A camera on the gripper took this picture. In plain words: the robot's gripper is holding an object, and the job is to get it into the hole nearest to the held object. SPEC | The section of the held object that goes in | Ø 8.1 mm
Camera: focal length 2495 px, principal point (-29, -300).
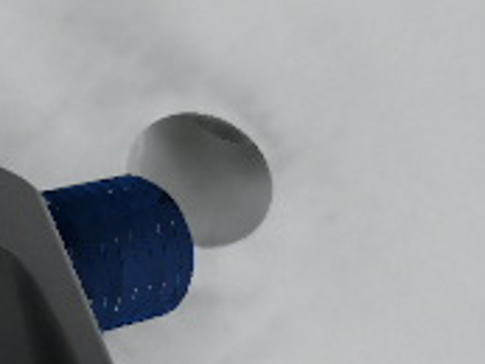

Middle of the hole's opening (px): (197, 181)
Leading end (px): (137, 246)
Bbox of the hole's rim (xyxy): [126, 115, 270, 246]
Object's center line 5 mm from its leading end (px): (81, 259)
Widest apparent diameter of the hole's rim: 149 px
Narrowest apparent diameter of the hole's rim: 127 px
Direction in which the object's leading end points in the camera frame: [0.66, 0.02, 0.75]
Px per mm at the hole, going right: 16.7
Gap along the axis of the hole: 0.0111 m
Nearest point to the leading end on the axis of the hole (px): (157, 275)
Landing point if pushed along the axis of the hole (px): (179, 155)
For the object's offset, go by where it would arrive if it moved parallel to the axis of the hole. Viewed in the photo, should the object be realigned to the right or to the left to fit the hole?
Right
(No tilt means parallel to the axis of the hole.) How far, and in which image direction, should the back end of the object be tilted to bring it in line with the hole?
29.0° to the right
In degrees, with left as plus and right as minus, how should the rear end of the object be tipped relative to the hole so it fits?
-29.0°
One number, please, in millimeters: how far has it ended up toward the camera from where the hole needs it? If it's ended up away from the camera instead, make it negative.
+1.1 mm
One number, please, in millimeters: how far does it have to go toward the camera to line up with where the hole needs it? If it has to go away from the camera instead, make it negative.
-1.1 mm
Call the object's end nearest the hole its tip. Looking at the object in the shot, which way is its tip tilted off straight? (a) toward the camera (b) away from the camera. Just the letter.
b
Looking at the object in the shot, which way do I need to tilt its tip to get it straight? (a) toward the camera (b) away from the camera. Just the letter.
a
